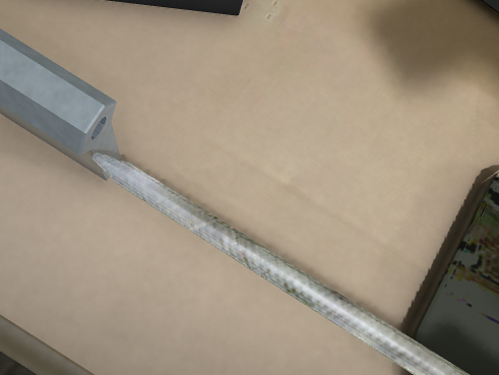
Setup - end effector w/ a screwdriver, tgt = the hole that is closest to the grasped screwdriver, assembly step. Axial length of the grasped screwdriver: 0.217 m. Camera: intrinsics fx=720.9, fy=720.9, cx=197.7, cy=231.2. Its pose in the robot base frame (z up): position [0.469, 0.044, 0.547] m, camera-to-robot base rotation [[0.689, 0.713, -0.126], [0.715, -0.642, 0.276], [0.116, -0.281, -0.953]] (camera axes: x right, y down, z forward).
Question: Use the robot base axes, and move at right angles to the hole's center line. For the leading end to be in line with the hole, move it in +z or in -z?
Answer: +z

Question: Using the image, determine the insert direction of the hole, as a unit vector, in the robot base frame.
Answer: [-0.97, -0.24, 0.00]

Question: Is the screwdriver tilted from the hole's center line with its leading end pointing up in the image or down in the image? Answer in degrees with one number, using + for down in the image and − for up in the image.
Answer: 1

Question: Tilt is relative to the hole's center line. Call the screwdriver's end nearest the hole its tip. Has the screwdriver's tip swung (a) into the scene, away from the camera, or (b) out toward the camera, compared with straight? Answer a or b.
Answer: a

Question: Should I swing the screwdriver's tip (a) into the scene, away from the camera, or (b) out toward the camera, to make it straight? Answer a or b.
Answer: b

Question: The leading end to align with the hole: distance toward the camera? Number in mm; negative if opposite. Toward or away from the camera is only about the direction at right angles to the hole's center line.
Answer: -1.0

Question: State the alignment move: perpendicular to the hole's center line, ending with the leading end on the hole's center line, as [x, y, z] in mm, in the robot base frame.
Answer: [-1.4, 5.7, 1.0]

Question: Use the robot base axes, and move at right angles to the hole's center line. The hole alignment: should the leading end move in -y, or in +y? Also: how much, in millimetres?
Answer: +y, 5.7 mm

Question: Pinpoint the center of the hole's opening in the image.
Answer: x=98, y=128

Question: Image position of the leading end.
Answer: x=95, y=156

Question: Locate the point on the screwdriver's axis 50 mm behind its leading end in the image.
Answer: x=273, y=267

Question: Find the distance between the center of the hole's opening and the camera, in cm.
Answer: 17.0 cm

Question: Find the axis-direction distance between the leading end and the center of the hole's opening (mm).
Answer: 3.0 mm

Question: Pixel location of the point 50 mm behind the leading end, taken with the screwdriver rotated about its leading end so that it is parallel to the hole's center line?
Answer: x=279, y=272

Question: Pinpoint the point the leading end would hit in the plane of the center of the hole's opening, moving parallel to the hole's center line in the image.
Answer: x=84, y=149
